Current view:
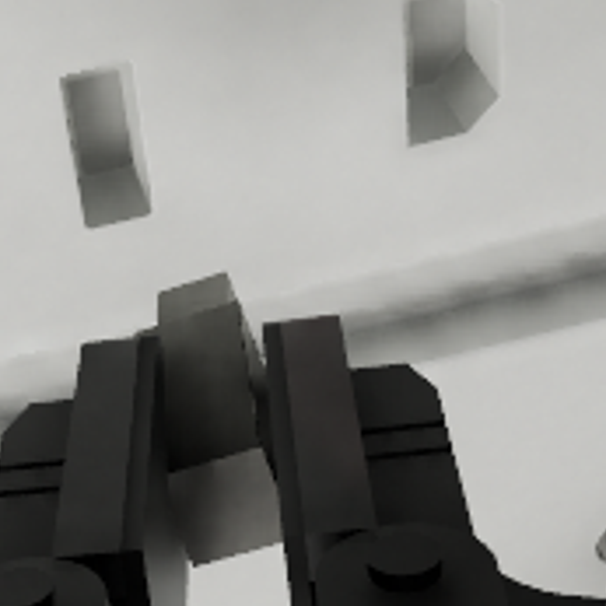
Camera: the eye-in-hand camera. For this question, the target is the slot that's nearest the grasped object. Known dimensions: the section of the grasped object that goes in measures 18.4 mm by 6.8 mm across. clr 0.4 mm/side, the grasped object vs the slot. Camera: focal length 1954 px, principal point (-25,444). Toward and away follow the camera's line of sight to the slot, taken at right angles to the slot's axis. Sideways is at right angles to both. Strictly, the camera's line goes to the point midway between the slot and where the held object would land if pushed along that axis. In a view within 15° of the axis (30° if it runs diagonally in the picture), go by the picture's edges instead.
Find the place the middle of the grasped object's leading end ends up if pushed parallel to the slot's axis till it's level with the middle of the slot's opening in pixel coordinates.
(152,187)

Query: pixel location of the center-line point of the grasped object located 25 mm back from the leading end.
(226,505)

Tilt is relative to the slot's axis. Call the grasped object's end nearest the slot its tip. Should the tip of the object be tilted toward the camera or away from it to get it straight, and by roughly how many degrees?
Toward the camera, 14°

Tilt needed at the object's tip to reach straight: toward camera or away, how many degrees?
Toward, 14°

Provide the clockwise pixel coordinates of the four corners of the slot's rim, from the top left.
(59,78), (132,60), (154,214), (86,230)

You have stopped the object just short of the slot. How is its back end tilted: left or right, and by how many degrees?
Left, 10°

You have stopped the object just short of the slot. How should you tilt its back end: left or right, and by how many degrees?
Right, 10°

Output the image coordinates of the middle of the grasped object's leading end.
(223,362)

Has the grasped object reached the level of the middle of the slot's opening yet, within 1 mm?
No

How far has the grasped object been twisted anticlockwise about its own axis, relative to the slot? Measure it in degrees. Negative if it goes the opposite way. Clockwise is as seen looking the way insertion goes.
12

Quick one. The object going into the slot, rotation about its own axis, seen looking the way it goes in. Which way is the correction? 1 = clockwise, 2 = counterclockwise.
1

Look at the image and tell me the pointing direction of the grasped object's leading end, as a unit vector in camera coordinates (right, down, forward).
[0.10, -0.52, 0.85]

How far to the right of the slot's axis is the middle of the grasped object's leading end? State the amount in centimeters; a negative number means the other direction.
0.3

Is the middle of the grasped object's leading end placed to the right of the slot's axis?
Yes

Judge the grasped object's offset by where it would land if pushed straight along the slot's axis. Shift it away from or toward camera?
Toward

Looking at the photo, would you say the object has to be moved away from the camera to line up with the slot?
No

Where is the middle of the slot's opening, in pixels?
(108,148)
